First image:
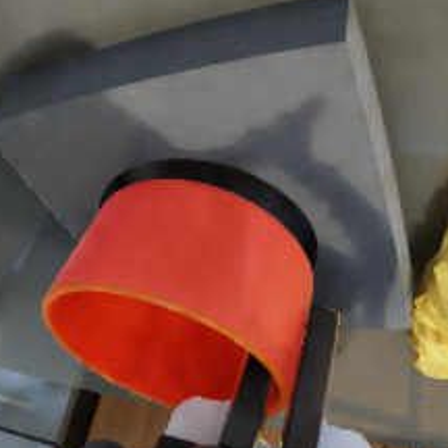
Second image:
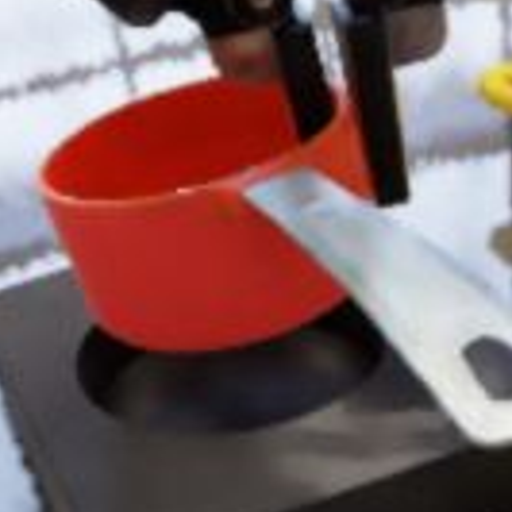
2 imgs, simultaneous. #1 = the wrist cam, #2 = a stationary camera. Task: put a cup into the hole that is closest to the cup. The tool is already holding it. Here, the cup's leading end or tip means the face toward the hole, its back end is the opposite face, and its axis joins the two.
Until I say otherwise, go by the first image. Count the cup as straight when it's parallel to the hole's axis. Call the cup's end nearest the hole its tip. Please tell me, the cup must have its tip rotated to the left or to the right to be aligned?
To the left.
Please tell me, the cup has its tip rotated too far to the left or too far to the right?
Too far to the right.
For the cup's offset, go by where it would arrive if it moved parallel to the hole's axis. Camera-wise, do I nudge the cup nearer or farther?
farther
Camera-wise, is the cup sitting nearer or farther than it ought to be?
nearer
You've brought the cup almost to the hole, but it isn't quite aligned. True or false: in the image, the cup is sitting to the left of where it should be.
False
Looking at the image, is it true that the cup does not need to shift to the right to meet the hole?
Yes
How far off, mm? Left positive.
-1.2 mm
